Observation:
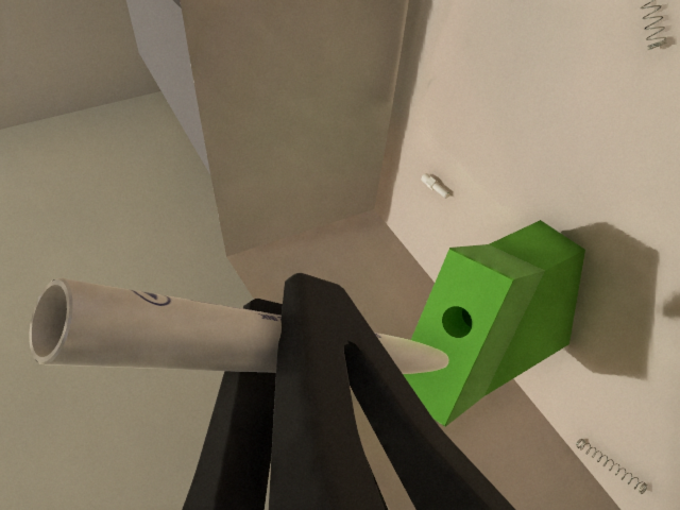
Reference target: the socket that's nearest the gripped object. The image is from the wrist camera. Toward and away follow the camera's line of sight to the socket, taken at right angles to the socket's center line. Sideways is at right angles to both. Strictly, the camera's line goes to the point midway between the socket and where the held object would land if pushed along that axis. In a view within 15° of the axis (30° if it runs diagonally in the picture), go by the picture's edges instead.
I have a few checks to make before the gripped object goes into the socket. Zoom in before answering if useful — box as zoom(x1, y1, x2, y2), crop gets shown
zoom(370, 260, 520, 410)
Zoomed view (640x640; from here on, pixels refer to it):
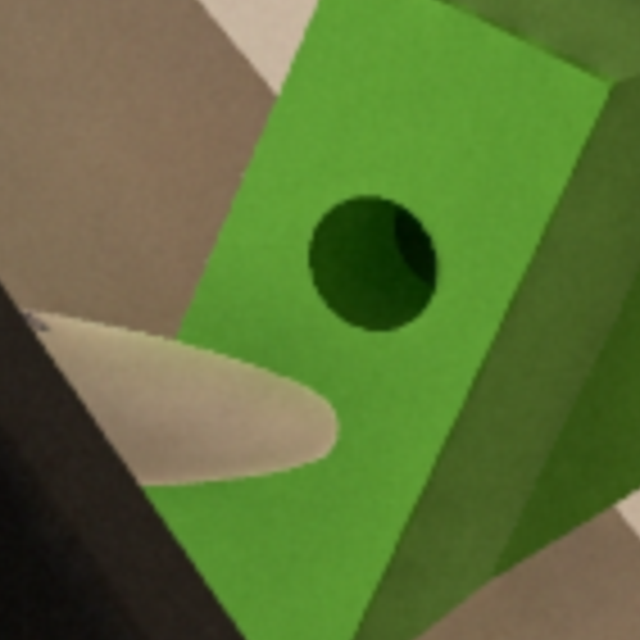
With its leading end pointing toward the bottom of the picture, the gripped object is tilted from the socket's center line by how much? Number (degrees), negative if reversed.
14
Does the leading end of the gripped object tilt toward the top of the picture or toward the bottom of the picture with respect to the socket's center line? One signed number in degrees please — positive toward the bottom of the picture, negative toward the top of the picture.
14
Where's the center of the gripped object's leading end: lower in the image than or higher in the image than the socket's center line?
Lower
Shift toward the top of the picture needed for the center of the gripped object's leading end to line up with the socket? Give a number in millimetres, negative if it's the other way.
8.1
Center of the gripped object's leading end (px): (308, 426)
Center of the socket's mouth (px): (372, 263)
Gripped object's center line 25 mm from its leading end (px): (114, 407)
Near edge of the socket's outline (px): (429, 236)
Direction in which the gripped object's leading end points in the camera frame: [0.60, 0.21, 0.77]
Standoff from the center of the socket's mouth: 13.1 mm
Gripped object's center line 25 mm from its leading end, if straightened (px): (123, 522)
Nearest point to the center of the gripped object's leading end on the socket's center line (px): (293, 294)
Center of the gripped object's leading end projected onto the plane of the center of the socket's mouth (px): (385, 386)
